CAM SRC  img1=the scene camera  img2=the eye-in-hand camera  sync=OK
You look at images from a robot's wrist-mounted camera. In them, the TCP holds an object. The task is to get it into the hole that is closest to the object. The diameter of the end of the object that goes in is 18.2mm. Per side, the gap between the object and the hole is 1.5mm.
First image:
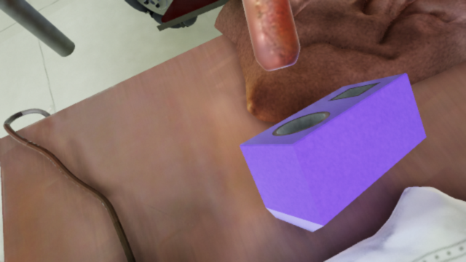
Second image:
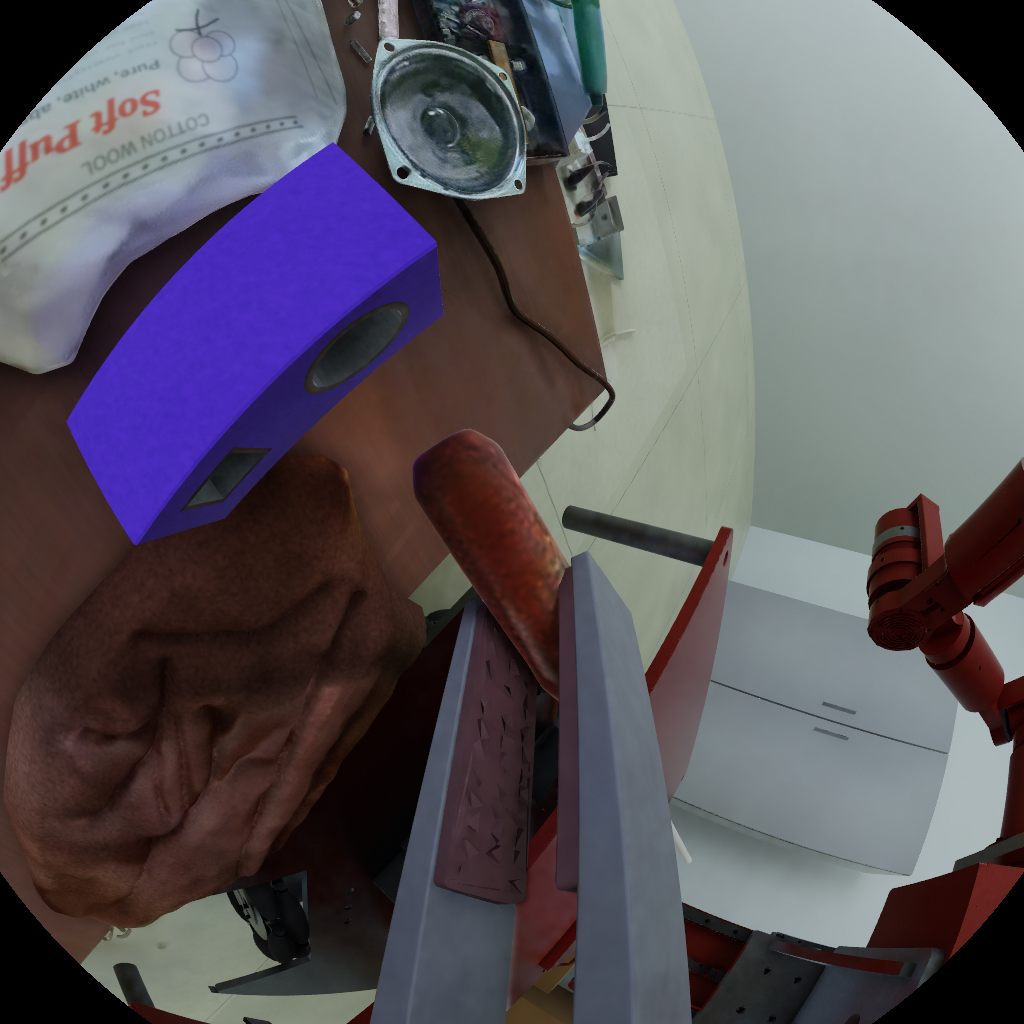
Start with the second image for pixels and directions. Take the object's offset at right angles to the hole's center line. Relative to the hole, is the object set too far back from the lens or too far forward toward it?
Too far forward toward the lens, 1.6 mm.
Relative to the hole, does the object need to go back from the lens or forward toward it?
Back from the lens, 1.6 mm.
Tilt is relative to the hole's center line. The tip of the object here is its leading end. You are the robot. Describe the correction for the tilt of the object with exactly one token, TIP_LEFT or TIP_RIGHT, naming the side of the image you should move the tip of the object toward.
TIP_LEFT
